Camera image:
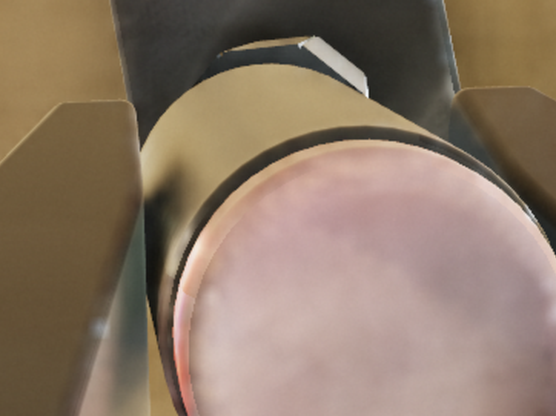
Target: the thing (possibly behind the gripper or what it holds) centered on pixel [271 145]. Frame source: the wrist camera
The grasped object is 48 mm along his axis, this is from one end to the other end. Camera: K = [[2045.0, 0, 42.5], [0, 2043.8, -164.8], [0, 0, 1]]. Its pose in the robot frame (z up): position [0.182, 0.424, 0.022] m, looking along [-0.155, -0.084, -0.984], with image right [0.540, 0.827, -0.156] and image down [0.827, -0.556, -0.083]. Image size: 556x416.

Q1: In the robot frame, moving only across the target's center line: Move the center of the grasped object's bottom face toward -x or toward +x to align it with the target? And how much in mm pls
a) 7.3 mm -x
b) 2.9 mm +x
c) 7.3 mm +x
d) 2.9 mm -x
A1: d
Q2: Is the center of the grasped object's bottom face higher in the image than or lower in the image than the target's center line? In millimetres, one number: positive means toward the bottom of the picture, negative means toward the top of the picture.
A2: 3.5
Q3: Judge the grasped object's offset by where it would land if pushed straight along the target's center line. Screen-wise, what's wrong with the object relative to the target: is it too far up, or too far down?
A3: It's too far down on the screen.
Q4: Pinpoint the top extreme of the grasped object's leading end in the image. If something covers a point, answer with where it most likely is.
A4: (270,63)
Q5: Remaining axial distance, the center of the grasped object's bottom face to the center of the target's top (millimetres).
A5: Can't tell exactly when looking along the axis: roughly 0 to 10 mm. A look from the side would settle it.
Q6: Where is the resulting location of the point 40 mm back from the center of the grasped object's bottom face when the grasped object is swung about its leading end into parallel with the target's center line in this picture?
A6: (227,298)
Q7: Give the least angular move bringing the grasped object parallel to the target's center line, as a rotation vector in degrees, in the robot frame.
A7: [6, -5, 0]
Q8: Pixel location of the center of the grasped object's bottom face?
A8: (271,206)
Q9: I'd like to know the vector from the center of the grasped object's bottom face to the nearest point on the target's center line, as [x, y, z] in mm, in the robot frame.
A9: [-2.9, 1.8, 0.0]
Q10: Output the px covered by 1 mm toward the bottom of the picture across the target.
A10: 16.3
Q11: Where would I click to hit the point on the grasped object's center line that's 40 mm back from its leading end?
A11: (357,321)
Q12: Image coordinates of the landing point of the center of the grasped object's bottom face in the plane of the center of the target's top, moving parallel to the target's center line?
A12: (273,202)
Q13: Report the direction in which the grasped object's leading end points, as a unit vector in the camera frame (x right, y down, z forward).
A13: [0.02, 0.06, 1.00]
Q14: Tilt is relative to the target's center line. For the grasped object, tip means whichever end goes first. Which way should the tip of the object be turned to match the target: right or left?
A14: Right
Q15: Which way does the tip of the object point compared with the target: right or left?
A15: Left
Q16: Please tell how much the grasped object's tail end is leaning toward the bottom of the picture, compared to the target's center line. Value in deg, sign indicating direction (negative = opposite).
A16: 1
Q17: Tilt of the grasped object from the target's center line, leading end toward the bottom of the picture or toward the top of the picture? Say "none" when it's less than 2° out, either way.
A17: none
